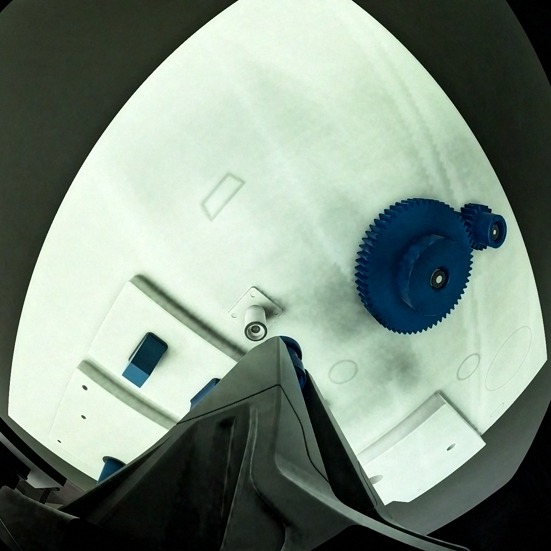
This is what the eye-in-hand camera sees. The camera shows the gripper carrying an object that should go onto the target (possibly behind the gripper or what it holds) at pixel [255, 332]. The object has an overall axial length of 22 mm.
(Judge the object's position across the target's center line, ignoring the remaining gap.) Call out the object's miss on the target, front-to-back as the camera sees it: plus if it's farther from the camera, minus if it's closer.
+3.8 mm
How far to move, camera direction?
3.8 mm toward the camera.
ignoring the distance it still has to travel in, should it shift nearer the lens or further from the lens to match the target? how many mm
nearer the lens, 3.8 mm
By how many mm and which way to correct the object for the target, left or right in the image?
7.6 mm left
